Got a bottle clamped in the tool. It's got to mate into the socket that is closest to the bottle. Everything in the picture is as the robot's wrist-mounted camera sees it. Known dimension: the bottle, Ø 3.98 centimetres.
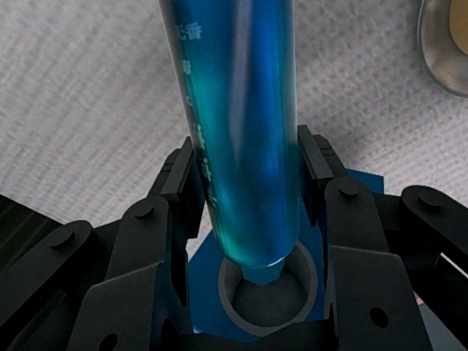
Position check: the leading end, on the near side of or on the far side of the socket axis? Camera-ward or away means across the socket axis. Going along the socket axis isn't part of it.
Far side
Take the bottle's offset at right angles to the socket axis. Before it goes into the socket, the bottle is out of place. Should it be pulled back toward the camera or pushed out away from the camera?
Pulled back
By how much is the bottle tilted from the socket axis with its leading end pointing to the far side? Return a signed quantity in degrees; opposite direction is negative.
-5
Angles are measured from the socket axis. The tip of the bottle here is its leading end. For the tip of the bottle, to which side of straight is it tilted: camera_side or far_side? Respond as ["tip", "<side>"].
["tip", "camera_side"]
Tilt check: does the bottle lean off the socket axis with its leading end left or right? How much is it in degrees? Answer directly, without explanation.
Right, 1°
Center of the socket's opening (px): [267, 272]
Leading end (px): [261, 262]
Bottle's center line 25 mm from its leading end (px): [257, 227]
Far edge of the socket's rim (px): [263, 233]
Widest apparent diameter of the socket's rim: 94 px
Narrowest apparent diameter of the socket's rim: 86 px
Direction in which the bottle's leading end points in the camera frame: [0.09, 0.91, 0.40]
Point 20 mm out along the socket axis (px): [265, 248]
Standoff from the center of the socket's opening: 2.2 mm
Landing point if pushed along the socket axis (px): [262, 264]
